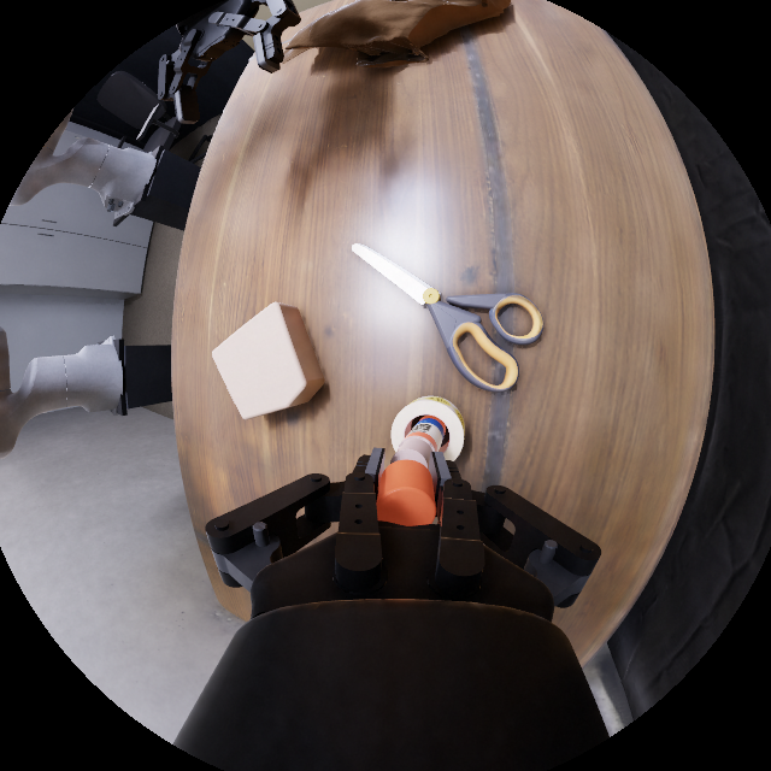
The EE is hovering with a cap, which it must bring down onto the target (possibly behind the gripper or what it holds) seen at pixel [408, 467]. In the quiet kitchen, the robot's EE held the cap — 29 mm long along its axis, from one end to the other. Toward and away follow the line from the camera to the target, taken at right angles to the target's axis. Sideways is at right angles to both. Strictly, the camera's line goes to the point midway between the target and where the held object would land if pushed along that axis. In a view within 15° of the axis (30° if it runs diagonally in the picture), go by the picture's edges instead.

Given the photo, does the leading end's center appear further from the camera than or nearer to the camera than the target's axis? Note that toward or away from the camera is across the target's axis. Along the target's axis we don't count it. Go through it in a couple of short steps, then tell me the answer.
Leading end at (406, 482), target at (408, 467)
Gap along the axis ≈ 27.6 mm
Pushed straight on, it lands at (416, 463)
Its miss has a component of 7.0 px nearer to the camera
Scale that way ≈ 1.48 px/mm
Offset = 7.0 / 1.48 = 4.7 mm
Final answer: nearer
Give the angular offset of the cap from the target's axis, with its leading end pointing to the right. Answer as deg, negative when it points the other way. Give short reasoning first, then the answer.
Leading end at (406, 482)
20 mm back along its center line: (405, 503)
If it were straight, that would be at (396, 500)
The difference has a component of 9.8 px to the right
At about 2.16 px/mm, that's 9.8 / 2.16 = 4.5 mm
Its back end leans asin(4.5 / 20) = 13° that way, so its leading end points to the left
Final answer: -13
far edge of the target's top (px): (400, 482)
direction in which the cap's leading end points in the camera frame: [0.08, -0.17, 0.98]
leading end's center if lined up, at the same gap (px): (397, 486)
